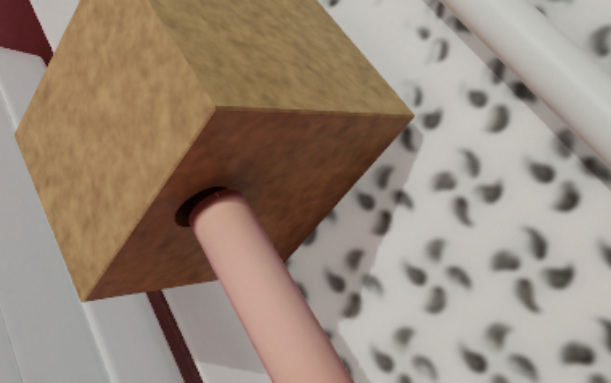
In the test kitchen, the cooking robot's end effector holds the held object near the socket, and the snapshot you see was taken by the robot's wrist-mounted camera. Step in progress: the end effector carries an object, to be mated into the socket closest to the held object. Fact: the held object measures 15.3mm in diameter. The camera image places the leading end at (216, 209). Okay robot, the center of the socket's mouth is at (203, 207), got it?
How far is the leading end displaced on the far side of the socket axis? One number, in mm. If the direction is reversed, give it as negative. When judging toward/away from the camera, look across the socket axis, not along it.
0.0

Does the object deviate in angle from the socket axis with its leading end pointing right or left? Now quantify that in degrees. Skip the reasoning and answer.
Right, 1°

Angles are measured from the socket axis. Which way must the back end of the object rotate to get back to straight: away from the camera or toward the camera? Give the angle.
Away from the camera, 4°

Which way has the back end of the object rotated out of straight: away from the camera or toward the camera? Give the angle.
Toward the camera, 4°

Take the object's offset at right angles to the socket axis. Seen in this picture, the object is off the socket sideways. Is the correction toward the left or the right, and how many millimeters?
Toward the left, 2.6 mm

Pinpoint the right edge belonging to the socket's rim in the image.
(231, 190)

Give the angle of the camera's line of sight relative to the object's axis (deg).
60°

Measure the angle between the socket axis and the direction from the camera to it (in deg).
63°

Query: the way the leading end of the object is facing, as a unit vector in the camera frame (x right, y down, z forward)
[-0.42, -0.67, 0.62]

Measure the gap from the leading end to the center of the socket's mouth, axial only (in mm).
2.6 mm

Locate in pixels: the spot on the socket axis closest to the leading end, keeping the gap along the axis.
(207, 214)

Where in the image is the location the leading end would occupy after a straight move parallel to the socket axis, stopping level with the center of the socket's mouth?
(212, 201)
